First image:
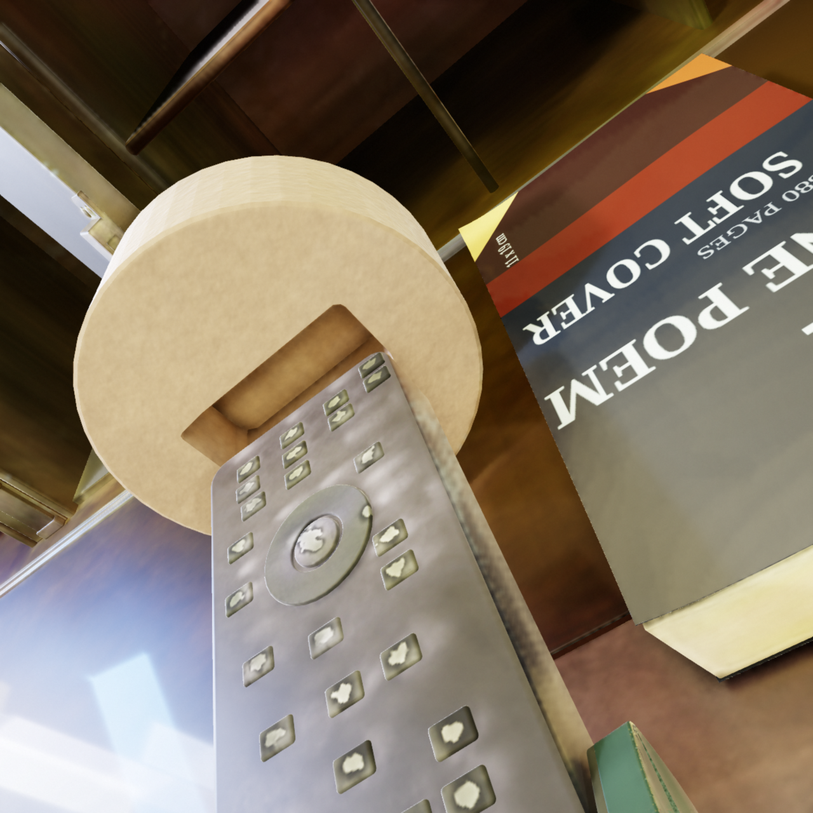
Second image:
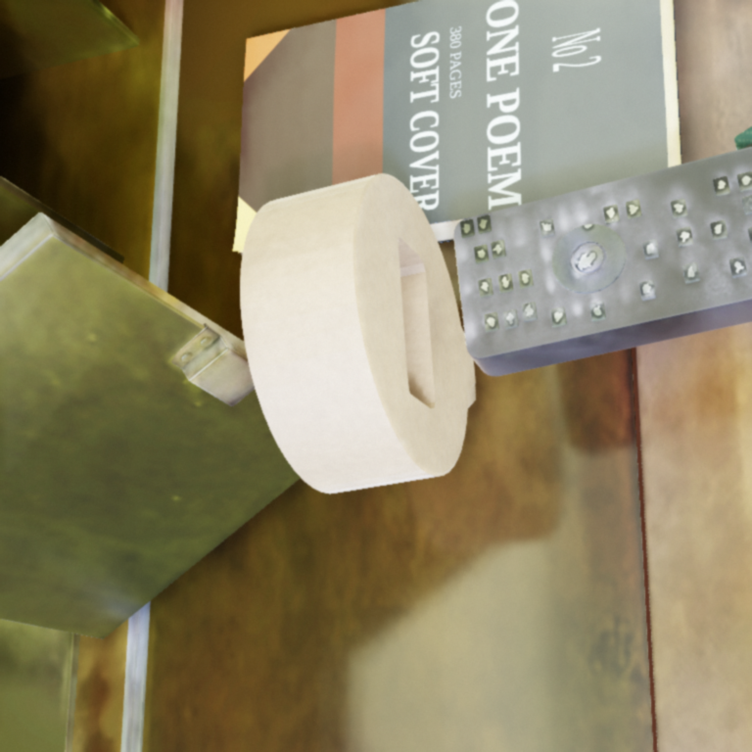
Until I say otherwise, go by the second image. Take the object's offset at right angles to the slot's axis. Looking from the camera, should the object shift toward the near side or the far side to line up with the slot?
Near side
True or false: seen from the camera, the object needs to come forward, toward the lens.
True
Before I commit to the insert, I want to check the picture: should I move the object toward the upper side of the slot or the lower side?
Move it toward the lower side in the picture.
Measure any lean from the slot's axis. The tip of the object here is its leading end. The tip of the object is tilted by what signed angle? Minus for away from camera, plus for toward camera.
+3°
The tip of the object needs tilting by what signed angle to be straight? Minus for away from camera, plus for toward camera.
-3°
